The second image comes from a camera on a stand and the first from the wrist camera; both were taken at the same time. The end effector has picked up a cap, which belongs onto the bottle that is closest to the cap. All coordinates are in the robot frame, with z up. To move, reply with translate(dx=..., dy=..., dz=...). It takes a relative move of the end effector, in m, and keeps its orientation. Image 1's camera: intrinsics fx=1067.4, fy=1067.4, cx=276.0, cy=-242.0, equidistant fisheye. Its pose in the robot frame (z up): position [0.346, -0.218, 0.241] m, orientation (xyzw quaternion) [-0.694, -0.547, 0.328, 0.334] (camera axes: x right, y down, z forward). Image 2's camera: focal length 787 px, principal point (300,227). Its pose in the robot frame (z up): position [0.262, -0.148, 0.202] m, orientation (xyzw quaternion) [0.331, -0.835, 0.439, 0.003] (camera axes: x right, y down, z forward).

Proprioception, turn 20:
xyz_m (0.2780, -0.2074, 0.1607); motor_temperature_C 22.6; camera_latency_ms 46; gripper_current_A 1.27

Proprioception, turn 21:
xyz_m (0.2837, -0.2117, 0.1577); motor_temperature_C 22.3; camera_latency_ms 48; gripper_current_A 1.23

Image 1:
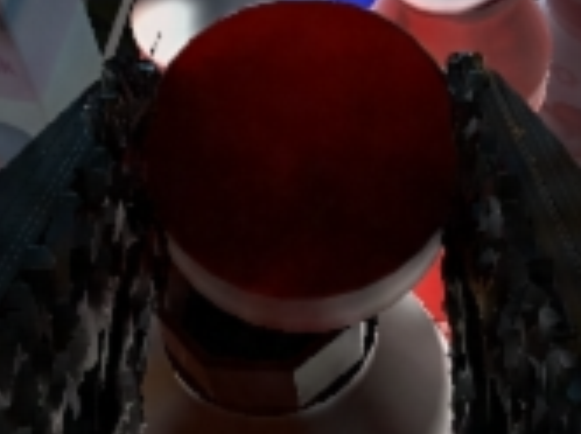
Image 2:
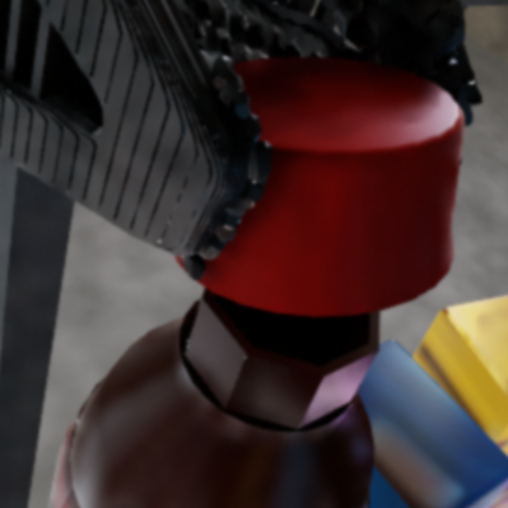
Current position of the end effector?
(0.2837, -0.2117, 0.1577)

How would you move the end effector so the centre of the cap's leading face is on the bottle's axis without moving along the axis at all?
translate(dx=0.0009, dy=-0.0067, dz=0.0000)

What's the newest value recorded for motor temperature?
22.3 C

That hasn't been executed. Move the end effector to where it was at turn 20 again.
translate(dx=-0.0057, dy=0.0043, dz=0.0030)

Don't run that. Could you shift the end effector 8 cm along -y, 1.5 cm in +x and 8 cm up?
translate(dx=0.0150, dy=-0.0800, dz=0.0800)
